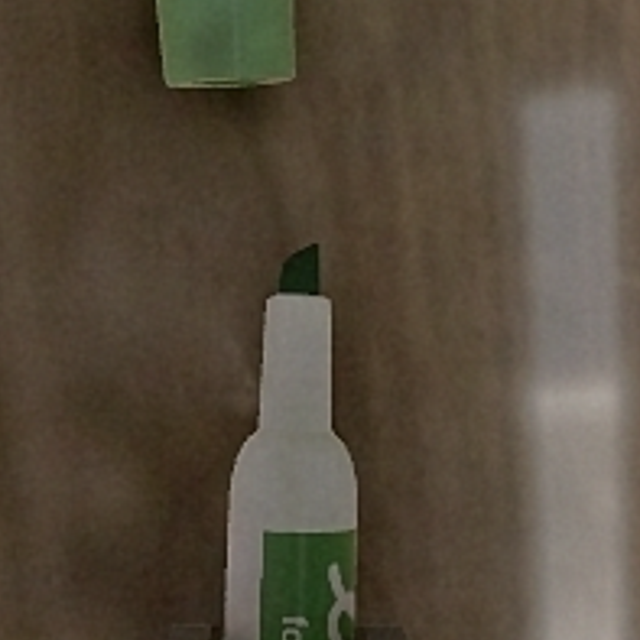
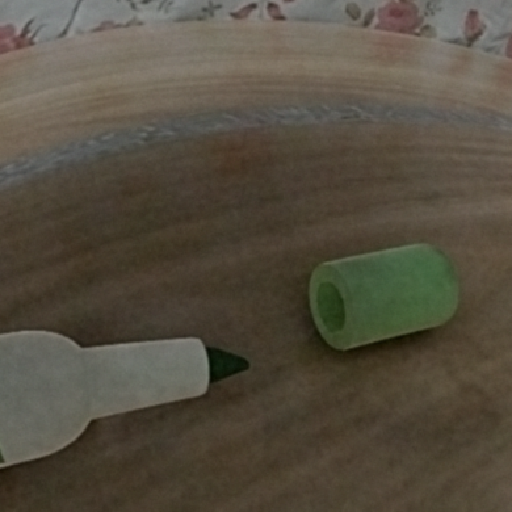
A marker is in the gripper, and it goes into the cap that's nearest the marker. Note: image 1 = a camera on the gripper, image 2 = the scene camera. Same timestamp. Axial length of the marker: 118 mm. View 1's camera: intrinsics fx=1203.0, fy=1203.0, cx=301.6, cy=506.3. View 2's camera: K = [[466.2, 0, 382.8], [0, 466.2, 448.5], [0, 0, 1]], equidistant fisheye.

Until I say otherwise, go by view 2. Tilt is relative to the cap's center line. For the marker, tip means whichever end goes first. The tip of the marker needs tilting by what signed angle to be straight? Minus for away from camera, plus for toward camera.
+5°
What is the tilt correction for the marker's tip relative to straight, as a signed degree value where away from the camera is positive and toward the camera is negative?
-5°
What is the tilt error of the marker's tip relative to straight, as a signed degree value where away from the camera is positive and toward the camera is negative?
+5°
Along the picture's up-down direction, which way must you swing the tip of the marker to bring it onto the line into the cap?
Upward
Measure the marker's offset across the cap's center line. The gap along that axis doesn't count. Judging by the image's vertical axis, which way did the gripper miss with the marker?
Down
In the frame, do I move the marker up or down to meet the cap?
up
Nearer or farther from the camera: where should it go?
farther
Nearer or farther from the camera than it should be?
nearer
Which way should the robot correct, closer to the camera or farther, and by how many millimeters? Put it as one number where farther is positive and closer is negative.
+7 mm
